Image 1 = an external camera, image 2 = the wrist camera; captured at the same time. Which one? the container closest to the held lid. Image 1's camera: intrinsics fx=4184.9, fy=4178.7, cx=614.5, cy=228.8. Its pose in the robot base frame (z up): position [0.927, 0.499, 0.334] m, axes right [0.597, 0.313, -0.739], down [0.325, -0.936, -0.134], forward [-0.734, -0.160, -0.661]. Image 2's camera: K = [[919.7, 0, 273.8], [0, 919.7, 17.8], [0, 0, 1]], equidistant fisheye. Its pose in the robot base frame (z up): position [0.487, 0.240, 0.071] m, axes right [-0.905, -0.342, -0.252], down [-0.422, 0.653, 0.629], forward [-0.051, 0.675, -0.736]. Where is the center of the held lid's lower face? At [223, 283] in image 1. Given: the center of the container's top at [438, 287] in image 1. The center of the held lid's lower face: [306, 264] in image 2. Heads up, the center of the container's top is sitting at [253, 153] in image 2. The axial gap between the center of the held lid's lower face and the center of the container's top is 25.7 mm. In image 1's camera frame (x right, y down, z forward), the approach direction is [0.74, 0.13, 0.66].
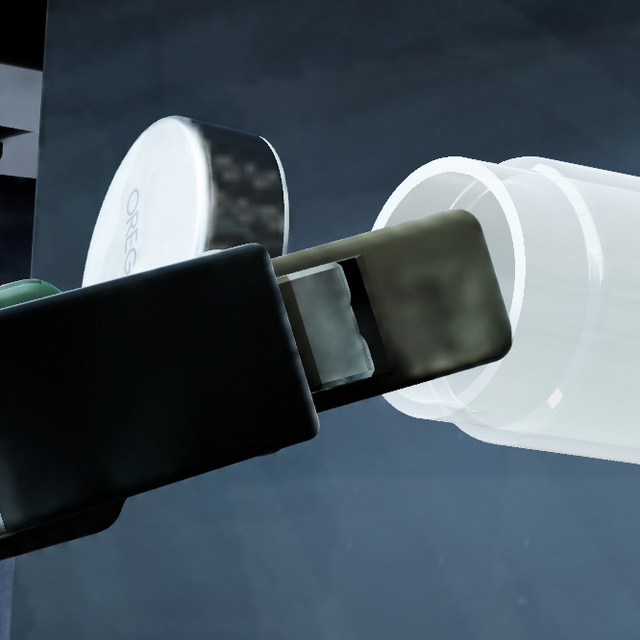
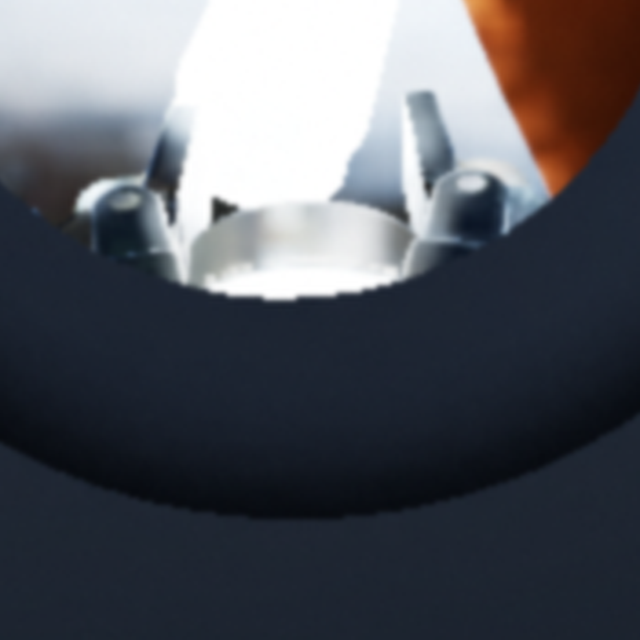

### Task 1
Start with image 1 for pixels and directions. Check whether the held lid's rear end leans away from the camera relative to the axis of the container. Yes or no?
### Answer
Yes

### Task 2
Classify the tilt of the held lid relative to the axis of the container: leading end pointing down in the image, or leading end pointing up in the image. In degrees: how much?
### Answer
3° down

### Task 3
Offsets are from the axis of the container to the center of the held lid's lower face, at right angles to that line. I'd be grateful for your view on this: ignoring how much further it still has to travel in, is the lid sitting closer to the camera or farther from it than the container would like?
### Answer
farther

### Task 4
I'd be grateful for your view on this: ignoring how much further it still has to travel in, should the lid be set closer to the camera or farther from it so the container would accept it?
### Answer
closer
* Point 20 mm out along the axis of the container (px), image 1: [329, 269]
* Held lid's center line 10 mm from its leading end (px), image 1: [159, 269]
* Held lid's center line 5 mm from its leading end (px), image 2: [306, 288]
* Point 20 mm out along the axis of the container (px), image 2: [225, 229]
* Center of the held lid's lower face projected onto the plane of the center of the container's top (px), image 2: [335, 161]
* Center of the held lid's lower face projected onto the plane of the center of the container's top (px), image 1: [362, 305]

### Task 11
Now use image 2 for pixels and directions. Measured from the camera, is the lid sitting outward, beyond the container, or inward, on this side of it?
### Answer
Inward

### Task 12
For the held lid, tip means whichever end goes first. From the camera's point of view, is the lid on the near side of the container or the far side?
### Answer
The near side.

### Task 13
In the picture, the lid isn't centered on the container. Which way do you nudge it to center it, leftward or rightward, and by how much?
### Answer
Leftward, 16 mm

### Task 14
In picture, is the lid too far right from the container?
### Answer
Yes
